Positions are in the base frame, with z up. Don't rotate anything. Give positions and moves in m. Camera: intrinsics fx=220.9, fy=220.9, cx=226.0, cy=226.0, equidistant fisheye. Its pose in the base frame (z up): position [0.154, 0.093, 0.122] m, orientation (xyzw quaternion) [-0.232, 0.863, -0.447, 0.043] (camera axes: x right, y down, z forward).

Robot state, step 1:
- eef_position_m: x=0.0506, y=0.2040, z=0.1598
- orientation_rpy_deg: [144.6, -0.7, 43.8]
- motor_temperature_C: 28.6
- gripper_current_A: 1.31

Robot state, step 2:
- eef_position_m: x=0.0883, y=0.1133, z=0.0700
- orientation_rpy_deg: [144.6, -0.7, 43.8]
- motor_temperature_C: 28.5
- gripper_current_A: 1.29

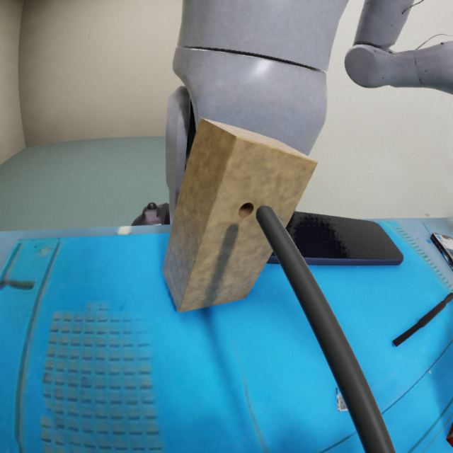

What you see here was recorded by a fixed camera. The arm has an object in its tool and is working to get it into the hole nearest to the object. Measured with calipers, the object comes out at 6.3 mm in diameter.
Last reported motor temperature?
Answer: 28.5 C
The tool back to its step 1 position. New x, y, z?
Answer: x=0.0506, y=0.2040, z=0.1598
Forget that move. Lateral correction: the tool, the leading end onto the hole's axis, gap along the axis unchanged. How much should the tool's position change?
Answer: x=-0.0026, y=-0.0035, z=-0.0100
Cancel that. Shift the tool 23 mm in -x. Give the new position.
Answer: x=0.0653, y=0.1133, z=0.0700
